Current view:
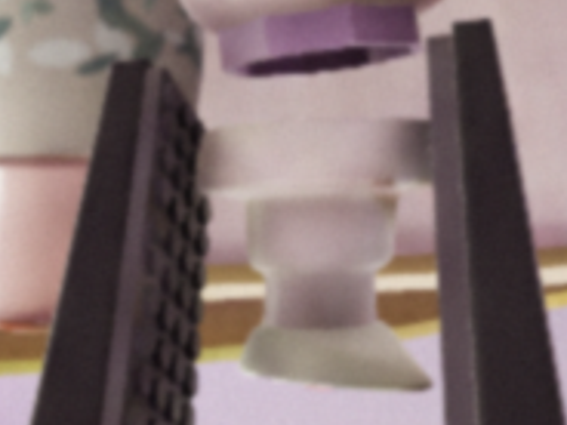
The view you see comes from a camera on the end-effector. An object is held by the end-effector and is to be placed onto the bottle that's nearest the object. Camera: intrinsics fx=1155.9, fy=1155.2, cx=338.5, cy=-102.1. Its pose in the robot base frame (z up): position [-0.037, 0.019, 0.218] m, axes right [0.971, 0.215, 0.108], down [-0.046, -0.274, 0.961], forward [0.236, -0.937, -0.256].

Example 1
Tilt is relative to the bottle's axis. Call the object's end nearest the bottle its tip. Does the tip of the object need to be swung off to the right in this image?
No.
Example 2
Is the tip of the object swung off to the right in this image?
Yes.
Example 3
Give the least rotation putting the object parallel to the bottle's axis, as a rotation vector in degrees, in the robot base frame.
[1, 5, 0]
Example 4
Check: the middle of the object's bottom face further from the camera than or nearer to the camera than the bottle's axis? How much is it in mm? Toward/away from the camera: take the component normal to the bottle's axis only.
Unclear from this view: probably between 12.0 mm nearer and 2.0 mm further. A closer look or another angle would help.
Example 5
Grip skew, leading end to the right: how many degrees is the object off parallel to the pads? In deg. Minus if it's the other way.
3
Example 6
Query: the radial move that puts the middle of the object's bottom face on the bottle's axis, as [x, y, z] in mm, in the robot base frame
[0.7, 0.1, 0.0]
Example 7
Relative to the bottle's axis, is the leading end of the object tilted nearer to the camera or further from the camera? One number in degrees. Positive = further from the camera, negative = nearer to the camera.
2
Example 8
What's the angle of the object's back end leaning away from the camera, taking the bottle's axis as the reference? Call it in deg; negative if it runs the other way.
-2
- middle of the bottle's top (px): (326, 62)
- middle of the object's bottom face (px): (327, 127)
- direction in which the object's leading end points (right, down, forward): [-0.03, -0.96, 0.29]
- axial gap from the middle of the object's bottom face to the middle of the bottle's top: 8.0 mm
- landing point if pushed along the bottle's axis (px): (320, 63)
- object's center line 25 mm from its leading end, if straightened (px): (349, 339)
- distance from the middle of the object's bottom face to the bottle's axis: 0.7 mm
